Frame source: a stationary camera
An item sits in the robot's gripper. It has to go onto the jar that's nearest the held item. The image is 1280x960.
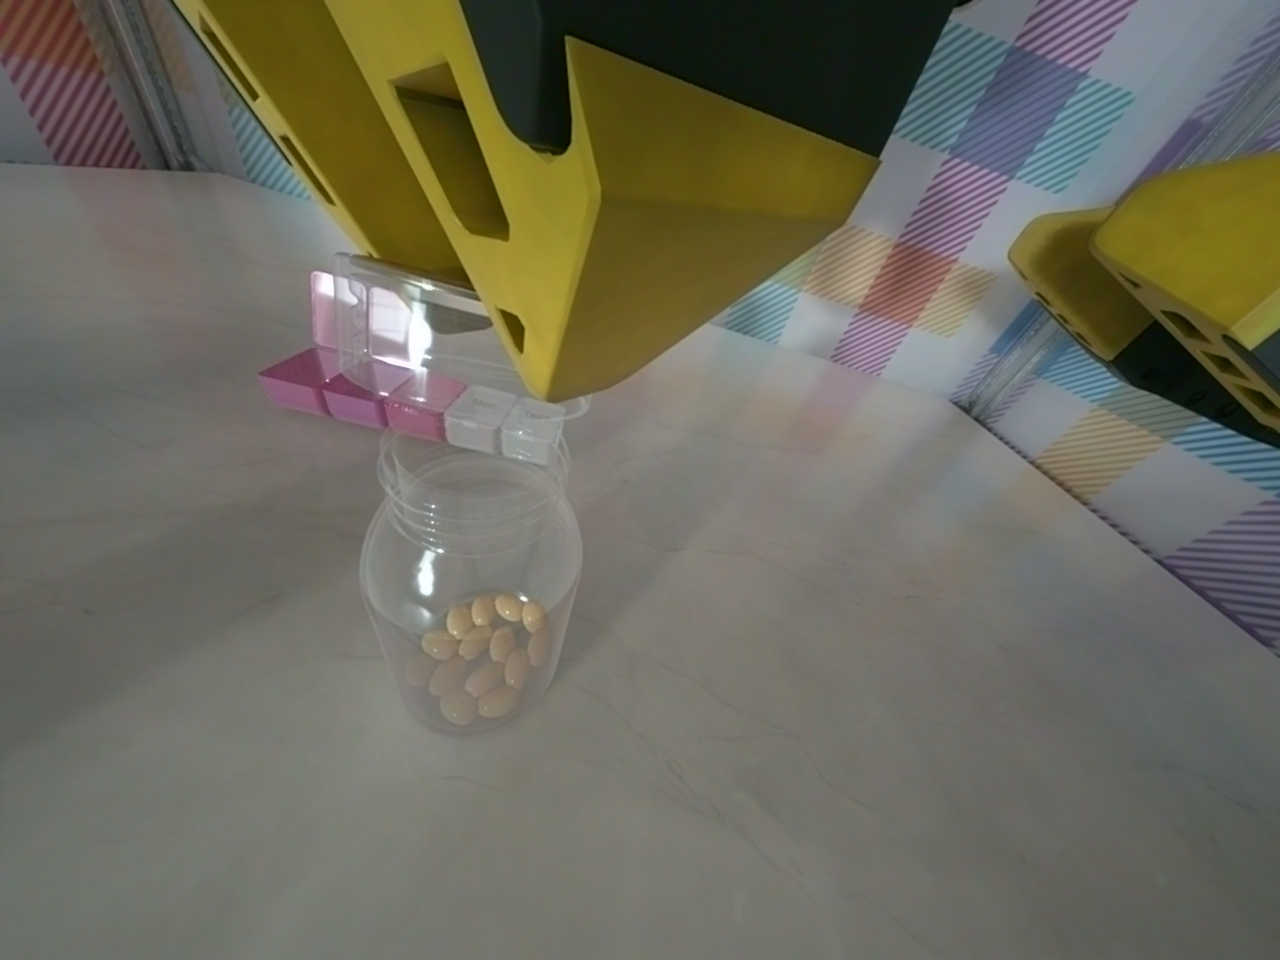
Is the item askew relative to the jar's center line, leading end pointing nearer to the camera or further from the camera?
Nearer

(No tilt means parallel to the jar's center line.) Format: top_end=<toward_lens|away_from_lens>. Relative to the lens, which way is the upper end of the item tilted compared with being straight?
top_end=away_from_lens

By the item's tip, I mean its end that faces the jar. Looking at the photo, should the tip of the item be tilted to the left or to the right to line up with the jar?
To the right.

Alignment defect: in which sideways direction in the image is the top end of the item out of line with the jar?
Right

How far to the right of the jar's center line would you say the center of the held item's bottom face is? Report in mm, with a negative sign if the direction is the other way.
-0.2
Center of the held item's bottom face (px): [480, 382]
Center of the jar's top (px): [482, 440]
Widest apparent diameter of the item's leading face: 254 px
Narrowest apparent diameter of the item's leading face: 57 px
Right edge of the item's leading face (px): [586, 400]
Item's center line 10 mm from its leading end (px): [485, 323]
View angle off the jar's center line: 54°
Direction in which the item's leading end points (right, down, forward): [-0.25, 0.88, 0.39]
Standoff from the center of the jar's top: 12.3 mm
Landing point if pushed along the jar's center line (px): [480, 439]
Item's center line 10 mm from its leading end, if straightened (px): [479, 325]
